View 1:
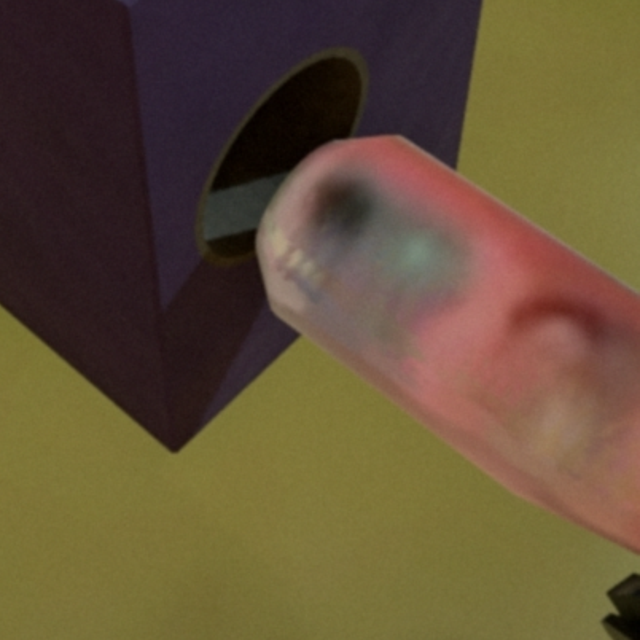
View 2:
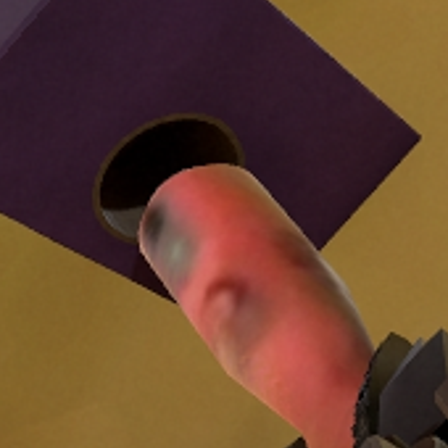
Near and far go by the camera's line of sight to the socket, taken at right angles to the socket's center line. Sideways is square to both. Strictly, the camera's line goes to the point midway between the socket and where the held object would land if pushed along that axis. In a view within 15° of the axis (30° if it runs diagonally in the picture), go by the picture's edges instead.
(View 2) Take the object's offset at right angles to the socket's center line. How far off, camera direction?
3.7 mm too far from the camera.
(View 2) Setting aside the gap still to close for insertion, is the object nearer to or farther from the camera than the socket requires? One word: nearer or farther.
farther
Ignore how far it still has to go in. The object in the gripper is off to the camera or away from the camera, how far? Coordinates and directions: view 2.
Away from the camera, 3.7 mm.
